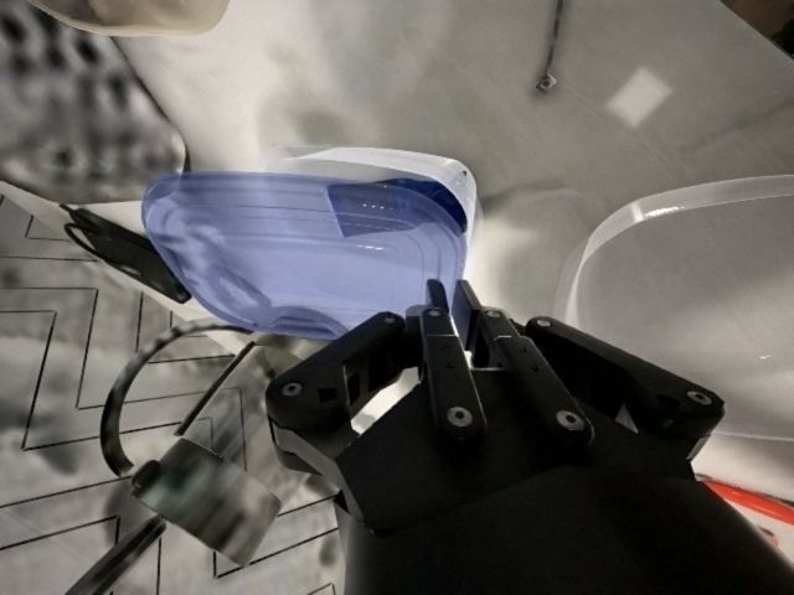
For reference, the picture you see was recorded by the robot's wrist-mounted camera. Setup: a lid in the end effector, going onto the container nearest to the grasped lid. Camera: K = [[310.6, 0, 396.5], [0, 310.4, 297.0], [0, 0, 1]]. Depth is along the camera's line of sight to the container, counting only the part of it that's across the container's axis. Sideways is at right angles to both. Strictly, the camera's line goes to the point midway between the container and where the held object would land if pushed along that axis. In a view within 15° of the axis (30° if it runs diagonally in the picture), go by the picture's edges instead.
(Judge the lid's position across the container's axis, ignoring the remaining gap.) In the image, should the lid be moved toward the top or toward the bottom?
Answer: Bottom
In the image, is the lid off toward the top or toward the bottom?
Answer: Top
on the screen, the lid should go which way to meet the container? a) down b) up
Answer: a
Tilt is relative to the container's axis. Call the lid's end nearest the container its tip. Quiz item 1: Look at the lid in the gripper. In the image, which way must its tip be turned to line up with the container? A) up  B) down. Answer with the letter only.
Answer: B
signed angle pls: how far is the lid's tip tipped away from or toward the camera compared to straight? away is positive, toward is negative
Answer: +5°
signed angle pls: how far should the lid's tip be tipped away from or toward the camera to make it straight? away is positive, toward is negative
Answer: -5°
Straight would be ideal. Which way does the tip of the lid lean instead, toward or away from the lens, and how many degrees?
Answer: Away from the lens, 5°
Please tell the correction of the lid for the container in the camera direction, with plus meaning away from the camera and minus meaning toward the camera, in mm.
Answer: -2.1 mm
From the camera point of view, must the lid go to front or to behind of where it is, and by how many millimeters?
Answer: To front, 2.1 mm
